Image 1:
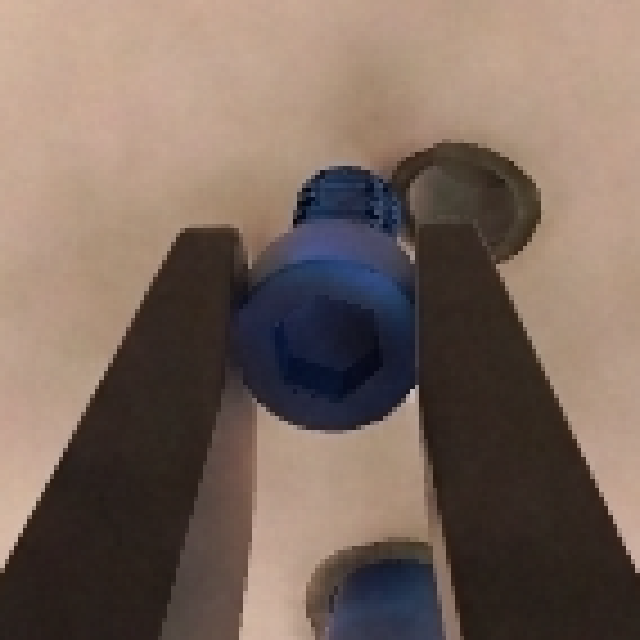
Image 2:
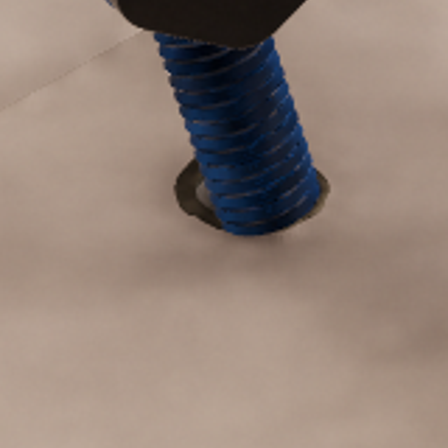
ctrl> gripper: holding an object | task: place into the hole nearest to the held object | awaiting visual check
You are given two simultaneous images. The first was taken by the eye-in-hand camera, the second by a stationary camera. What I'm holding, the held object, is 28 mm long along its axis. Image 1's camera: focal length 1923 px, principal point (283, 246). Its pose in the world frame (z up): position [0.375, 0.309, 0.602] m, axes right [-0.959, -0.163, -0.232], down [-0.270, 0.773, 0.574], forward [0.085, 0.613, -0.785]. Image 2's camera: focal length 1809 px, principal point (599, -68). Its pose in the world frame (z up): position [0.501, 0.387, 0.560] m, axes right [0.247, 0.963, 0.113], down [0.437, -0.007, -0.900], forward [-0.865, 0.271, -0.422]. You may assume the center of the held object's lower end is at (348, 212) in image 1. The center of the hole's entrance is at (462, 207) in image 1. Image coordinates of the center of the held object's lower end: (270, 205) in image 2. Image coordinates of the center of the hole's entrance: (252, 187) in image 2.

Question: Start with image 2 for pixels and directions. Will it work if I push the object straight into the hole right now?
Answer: No. Tilt the object's rear end 18° right and 4° towards the camera, pivoting on its leading end. Move the object 1 mm left and 8 mm away from the camera. Then guide it straight in.
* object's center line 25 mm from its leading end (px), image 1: (332, 329)
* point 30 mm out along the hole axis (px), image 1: (392, 450)
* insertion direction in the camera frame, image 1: [0.23, -0.57, 0.79]
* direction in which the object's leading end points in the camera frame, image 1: [0.07, -0.33, 0.94]
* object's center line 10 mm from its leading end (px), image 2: (231, 93)
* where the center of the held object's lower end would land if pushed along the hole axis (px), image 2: (268, 249)
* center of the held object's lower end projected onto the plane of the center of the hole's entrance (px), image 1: (358, 184)
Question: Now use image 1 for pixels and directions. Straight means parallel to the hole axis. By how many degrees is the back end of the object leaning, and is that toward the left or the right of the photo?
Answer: 5°, toward the right.
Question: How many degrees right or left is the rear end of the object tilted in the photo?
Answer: 5° right.
